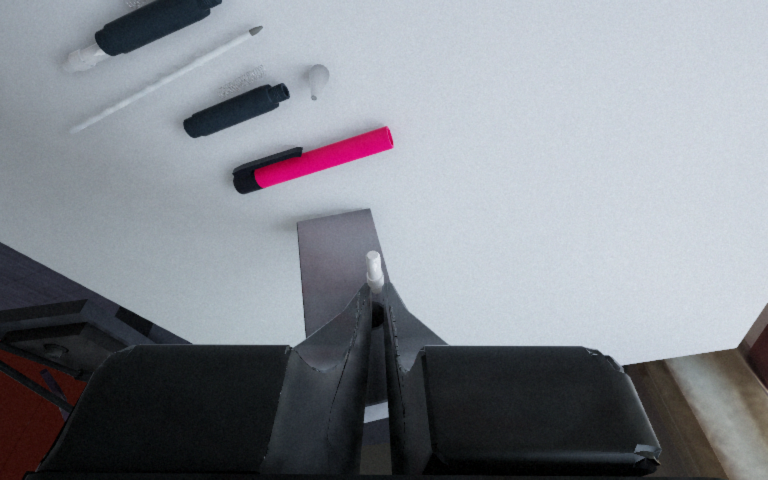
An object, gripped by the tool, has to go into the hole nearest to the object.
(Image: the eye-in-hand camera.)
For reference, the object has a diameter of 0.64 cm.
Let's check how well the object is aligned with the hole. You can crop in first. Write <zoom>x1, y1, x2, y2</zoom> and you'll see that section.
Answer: <zoom>310, 250, 420, 360</zoom>
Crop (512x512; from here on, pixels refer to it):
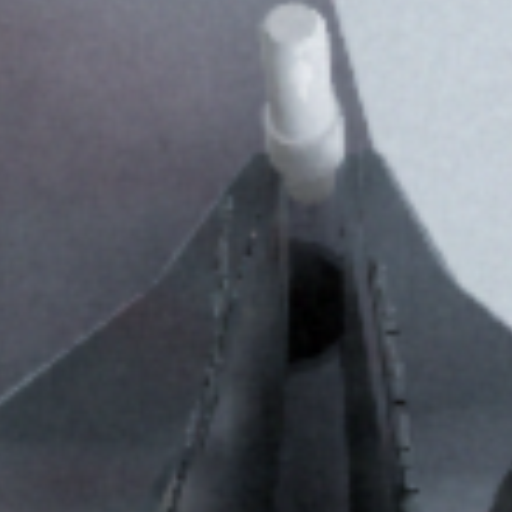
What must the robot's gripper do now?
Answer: Shift the object 3 mm left and 3 mm towards the camera. Then guide it straight in.
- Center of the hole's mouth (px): (289, 305)
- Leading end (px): (309, 181)
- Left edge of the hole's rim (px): (226, 314)
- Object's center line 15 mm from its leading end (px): (297, 77)
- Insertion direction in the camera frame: [0.05, 0.66, 0.75]
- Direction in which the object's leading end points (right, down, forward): [0.05, 0.65, 0.76]
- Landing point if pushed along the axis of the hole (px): (321, 275)
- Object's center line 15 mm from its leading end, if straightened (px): (297, 77)
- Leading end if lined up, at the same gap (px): (275, 212)
